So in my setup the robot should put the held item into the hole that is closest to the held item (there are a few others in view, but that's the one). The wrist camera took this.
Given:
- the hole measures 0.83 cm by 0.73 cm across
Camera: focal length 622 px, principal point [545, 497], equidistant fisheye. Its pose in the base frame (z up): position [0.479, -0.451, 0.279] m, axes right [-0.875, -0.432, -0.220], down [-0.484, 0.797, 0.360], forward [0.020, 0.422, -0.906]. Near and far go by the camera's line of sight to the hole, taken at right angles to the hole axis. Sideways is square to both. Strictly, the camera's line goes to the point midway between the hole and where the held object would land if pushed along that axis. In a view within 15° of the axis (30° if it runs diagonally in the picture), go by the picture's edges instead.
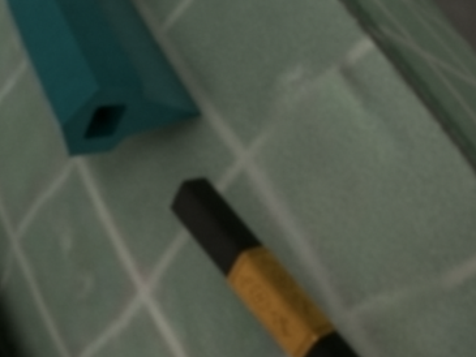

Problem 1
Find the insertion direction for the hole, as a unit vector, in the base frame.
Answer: [0.88, -0.48, 0.00]

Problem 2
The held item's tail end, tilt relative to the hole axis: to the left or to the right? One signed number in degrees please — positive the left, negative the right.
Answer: -6

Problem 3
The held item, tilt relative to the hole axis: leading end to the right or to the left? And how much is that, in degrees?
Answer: Left, 6°

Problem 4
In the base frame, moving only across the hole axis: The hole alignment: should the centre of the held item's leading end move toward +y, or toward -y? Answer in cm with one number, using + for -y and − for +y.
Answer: -0.78

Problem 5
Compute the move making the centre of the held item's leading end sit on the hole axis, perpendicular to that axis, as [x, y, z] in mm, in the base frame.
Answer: [4.2, 7.8, -1.6]

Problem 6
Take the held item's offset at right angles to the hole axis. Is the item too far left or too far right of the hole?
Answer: right

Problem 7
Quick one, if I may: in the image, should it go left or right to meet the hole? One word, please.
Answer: left

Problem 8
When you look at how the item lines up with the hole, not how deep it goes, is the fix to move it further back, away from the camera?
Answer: Yes

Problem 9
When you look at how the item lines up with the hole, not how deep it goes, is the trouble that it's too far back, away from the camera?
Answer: No
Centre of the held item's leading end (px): [186, 190]
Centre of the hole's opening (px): [105, 121]
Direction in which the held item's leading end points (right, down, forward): [-0.65, -0.74, -0.18]
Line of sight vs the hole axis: 49°
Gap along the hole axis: 2.91 cm
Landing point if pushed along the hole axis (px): [123, 83]
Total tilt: 6°
